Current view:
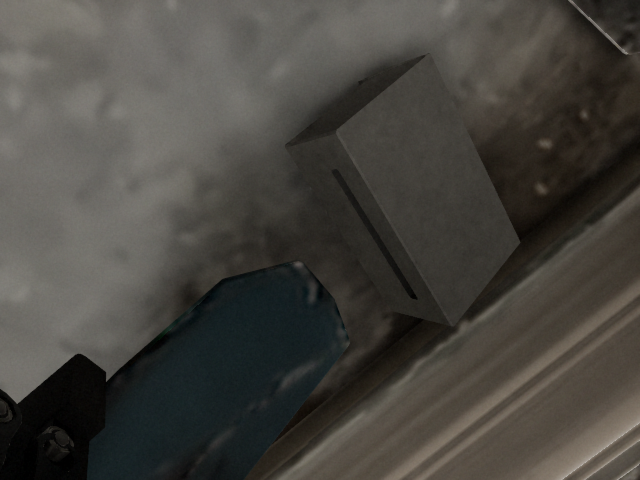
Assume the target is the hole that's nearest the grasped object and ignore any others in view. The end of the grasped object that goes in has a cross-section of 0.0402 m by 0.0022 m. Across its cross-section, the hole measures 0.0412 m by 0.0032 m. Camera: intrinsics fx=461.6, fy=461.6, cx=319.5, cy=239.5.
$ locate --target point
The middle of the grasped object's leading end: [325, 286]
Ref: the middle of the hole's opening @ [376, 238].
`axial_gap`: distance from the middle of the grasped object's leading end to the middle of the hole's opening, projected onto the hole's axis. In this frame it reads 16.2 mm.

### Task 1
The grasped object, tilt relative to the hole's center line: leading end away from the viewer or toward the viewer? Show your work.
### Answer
If it were straight, the grasped object would be seen about 71° from end-on
It's seen about 76° from end-on
Its tail end leans 76 - 71 = 5° away from the viewer, so its leading end points toward the viewer
Answer: toward

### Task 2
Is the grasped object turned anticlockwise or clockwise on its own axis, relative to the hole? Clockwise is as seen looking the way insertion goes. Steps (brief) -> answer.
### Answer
Across its leading end, its midline runs from [303, 256] to [344, 314]
Matched to the hole, that would run from [300, 254] to [348, 317]
So it's rolled about 10° clockwise
Answer: clockwise

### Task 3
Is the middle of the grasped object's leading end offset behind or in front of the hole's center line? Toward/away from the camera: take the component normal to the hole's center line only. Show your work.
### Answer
Leading end at [325, 286], hole at [376, 238]
Gap along the axis ≈ 16.2 mm
Pushed straight in, it lands at [367, 244]
Its miss has a component of 11.4 px away from the viewer
Scale that way ≈ 1.81 px/mm
Offset = 11.4 / 1.81 = 6.3 mm
Answer: behind

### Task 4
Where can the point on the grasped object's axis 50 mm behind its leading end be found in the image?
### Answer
[165, 449]

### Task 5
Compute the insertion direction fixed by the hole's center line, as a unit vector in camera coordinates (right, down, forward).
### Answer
[0.67, -0.63, 0.38]

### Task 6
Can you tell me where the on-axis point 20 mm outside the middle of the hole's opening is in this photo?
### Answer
[322, 293]

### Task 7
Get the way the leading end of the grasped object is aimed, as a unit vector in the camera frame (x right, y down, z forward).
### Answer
[0.69, -0.66, 0.30]

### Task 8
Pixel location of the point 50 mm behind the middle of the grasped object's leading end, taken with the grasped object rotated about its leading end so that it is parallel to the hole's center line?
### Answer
[161, 452]
